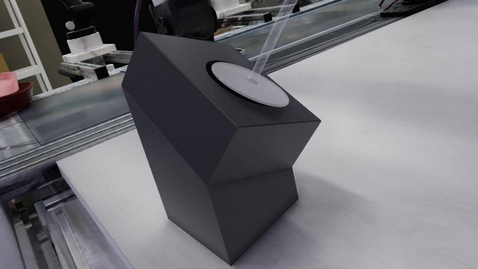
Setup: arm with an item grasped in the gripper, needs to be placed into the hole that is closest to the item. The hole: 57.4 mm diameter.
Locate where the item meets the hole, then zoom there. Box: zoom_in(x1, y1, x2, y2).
zoom_in(160, 0, 340, 180)
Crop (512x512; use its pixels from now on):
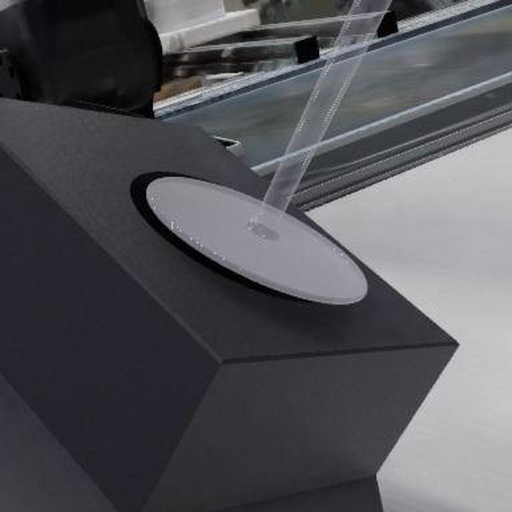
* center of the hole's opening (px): [239, 234]
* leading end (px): [257, 241]
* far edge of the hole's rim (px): [257, 201]
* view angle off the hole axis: 70°
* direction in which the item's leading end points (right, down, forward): [-0.41, 0.82, 0.40]
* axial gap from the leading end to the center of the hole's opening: 3 mm
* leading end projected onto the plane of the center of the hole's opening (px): [250, 253]
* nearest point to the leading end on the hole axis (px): [245, 222]

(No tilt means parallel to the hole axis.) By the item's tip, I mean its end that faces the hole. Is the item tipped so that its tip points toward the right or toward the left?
Its tip points toward the right.

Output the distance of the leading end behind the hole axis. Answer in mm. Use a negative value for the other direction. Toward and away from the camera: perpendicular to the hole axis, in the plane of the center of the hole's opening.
-8

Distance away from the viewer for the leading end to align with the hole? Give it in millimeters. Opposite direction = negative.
8

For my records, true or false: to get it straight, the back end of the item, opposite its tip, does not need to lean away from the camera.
True

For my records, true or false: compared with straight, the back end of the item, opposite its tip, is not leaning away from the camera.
False
